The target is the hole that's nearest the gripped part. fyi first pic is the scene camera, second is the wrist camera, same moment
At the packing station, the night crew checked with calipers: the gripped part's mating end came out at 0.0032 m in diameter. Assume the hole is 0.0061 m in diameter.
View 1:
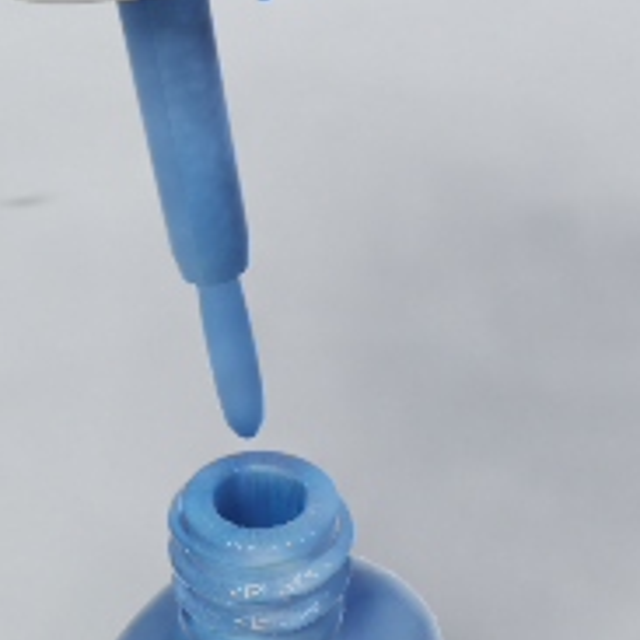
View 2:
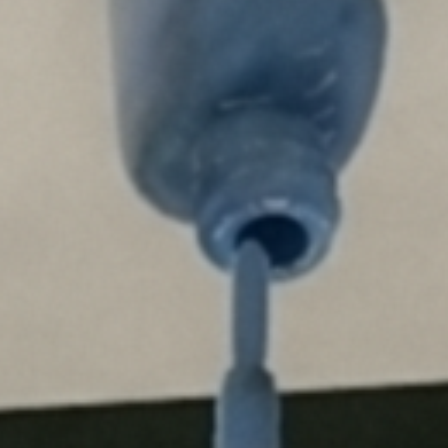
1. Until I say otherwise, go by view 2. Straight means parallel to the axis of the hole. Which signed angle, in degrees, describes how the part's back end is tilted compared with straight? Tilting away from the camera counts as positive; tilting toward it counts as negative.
+7°
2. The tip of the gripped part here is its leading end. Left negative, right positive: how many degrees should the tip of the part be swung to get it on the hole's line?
-6°
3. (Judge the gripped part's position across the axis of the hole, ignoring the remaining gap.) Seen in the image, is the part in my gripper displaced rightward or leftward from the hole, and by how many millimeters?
Leftward, 2 mm
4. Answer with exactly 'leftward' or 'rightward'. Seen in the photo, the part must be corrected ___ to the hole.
rightward
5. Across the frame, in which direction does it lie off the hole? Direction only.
left
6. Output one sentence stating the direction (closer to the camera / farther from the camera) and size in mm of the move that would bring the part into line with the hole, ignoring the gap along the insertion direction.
Move it 3 mm farther from the camera.
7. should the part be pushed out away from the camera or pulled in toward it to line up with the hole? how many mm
pushed out away from the camera, 3 mm
